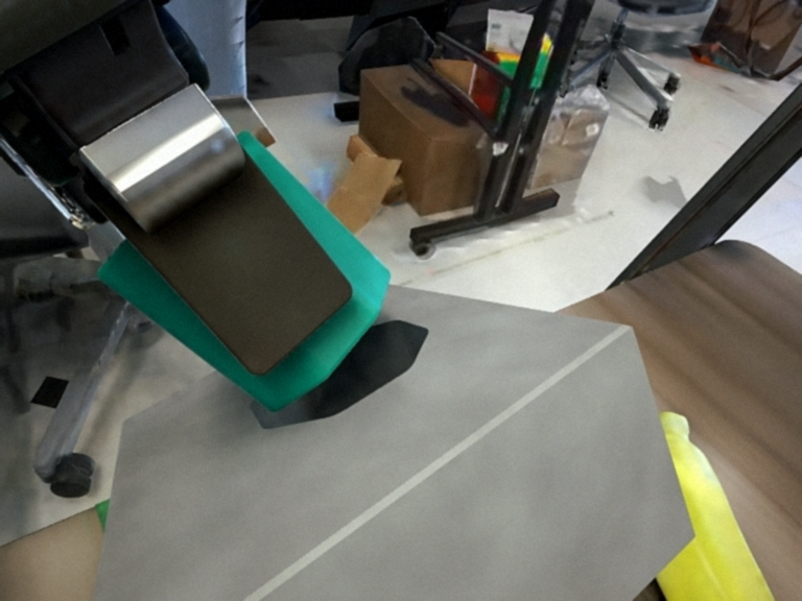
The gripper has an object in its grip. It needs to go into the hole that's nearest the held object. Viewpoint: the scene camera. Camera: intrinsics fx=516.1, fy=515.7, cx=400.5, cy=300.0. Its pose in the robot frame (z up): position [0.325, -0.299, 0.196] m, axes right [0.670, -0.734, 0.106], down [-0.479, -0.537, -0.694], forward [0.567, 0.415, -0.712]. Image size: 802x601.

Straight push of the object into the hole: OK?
No. Tilt the object's back end 22° right, pivoting on its leading end. Then push it straight in.
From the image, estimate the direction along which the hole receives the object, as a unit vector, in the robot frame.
[0.00, -0.64, -0.77]
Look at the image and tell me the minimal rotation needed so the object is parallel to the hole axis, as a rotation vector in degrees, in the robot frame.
[9, 15, -12]
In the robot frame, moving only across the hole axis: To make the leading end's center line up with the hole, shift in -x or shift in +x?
-x
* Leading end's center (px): (326, 337)
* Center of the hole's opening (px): (338, 367)
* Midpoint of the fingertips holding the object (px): (283, 328)
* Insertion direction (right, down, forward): [0.39, 0.88, 0.28]
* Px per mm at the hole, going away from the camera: 1.6
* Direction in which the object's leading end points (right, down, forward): [0.68, 0.65, 0.33]
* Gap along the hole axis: 7 mm
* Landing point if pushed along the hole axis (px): (340, 366)
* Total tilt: 22°
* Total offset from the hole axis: 1 mm
